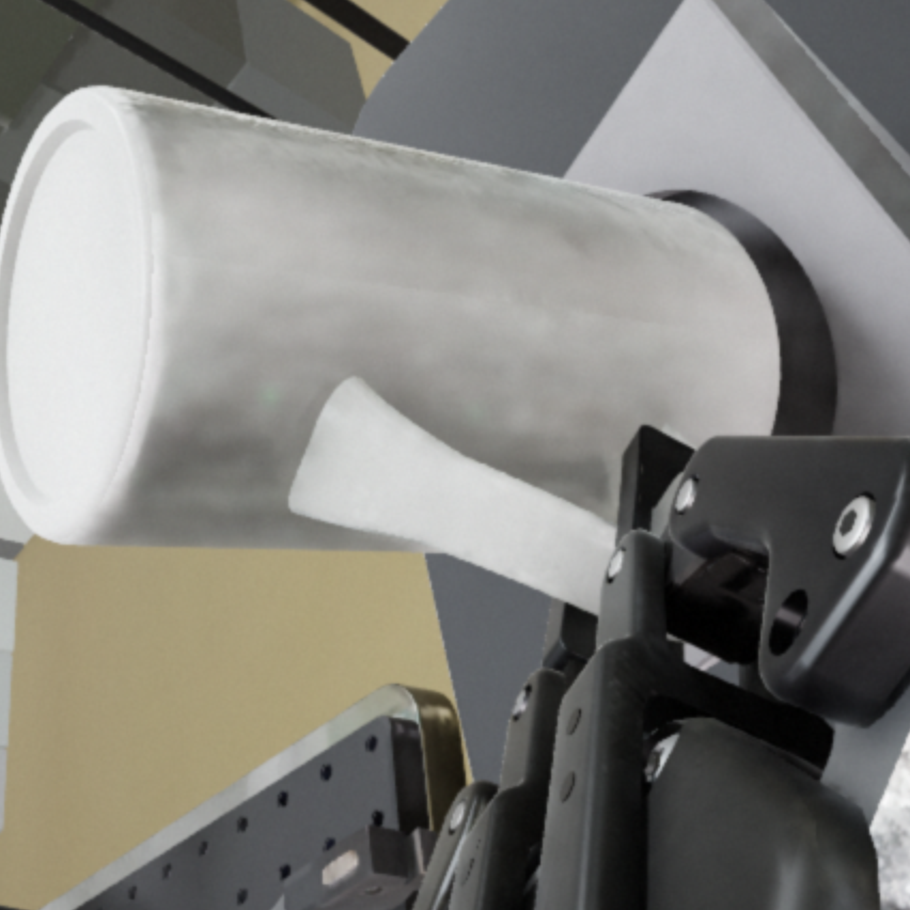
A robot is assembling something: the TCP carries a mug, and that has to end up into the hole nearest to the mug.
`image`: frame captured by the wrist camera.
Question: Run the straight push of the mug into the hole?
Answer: No. Tilt the mug's rear end 14.5° down in the image, pivoting on its leading end. Then guide it straight in.
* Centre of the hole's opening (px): x=682, y=369
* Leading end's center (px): x=641, y=379
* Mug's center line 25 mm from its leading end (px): x=561, y=370
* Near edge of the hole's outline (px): x=830, y=331
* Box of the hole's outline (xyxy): [556, 189, 837, 538]
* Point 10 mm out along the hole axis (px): x=657, y=375
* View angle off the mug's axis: 44.8°
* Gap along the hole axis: 16.5 mm
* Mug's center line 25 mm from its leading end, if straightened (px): x=567, y=398
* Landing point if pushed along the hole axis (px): x=683, y=368
